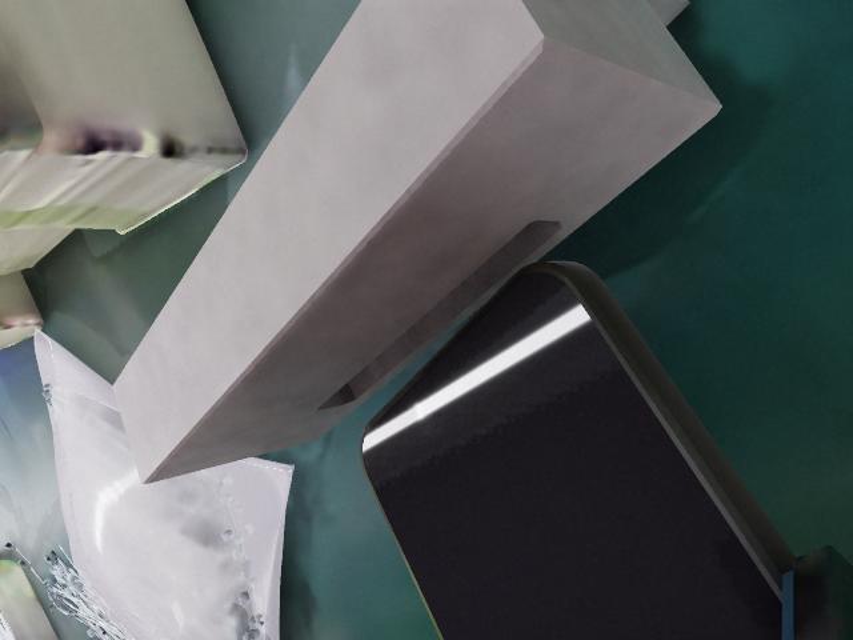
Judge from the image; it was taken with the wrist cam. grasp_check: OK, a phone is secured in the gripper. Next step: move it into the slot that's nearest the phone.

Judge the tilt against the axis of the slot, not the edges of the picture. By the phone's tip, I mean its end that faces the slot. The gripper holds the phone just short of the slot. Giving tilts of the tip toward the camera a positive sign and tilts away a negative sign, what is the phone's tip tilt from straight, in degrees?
-4°
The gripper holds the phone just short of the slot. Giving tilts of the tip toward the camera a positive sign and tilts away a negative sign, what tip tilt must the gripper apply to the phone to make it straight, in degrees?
+4°
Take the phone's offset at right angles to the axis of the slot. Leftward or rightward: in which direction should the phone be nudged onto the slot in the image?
Leftward
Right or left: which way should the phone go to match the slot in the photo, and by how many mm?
Left, 2 mm
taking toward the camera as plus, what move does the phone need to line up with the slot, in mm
+2 mm
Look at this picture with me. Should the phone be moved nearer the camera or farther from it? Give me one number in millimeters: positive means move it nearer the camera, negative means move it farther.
+2 mm
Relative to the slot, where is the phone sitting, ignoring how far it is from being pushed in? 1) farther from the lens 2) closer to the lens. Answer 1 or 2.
1
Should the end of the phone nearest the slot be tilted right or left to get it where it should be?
right
